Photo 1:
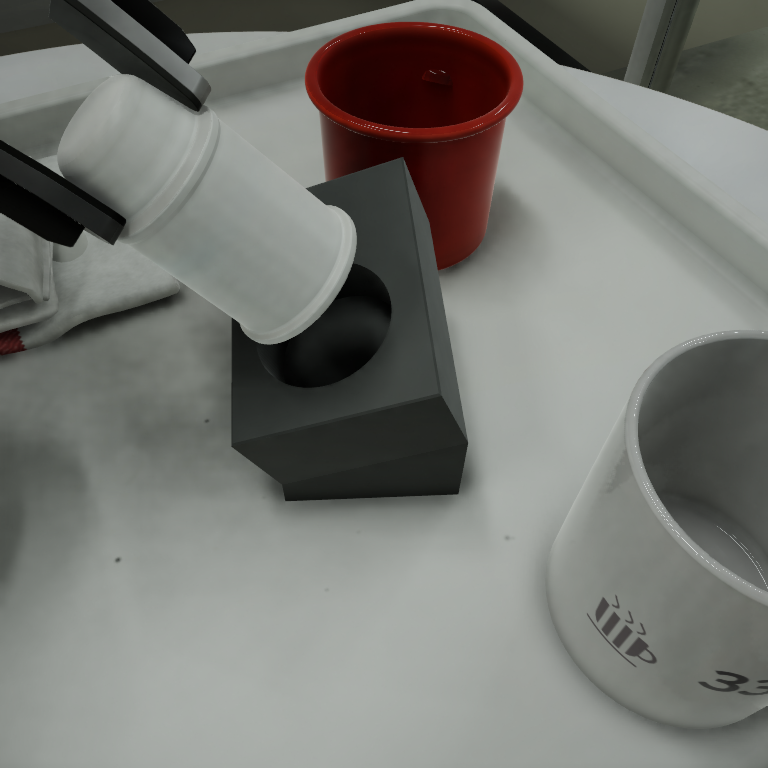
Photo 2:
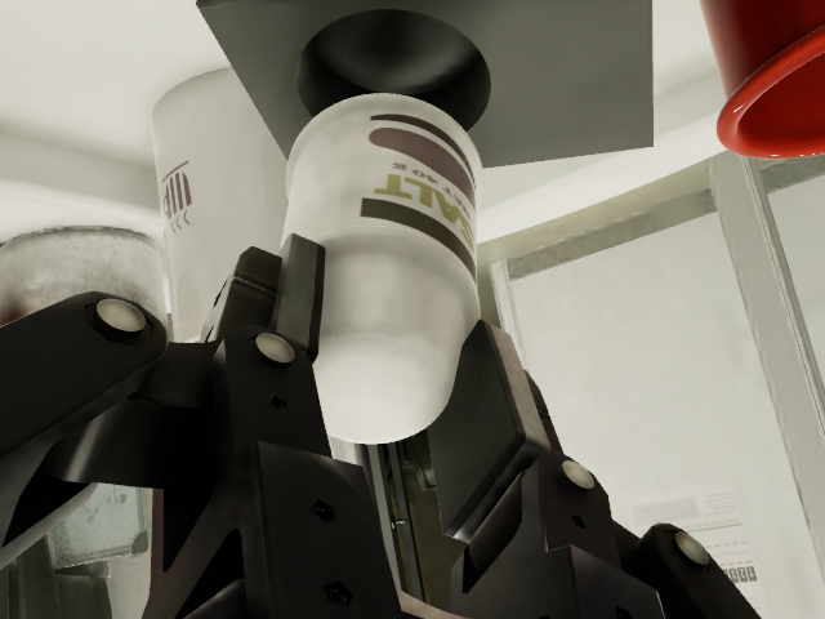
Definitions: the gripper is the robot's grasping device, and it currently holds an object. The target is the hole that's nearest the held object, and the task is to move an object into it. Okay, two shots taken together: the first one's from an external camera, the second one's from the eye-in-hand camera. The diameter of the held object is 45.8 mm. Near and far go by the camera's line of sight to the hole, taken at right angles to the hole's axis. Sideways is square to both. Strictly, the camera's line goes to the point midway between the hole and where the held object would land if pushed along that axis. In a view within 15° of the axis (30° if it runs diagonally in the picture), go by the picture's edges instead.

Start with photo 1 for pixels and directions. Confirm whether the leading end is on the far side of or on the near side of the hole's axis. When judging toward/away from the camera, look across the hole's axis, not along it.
Near side

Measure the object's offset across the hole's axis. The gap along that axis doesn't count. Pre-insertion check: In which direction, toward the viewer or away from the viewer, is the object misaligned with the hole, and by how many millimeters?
Toward the viewer, 2.7 mm

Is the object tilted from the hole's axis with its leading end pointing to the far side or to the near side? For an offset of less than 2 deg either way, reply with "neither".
Near side

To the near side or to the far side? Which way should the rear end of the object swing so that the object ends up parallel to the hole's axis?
Near side

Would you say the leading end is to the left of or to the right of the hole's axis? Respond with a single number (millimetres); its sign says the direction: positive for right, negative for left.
2.4

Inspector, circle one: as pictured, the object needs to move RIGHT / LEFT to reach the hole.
Left

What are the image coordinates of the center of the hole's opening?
(322, 322)

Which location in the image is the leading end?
(298, 275)

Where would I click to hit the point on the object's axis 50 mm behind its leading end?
(156, 169)

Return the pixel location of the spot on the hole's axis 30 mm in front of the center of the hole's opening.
(282, 269)

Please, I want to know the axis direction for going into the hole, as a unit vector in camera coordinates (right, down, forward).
[0.31, 0.44, 0.84]

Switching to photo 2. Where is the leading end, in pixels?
(385, 184)

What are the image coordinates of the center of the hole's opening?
(393, 88)

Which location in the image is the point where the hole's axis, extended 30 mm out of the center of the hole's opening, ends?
(386, 185)

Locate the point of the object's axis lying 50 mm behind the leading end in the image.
(373, 323)

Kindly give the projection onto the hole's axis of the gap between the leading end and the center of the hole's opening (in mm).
27.0 mm

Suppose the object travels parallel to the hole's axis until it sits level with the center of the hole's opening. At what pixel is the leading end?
(391, 98)

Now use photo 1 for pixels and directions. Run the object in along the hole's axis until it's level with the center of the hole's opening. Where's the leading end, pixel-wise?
(332, 323)

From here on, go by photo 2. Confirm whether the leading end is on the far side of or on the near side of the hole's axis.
Far side
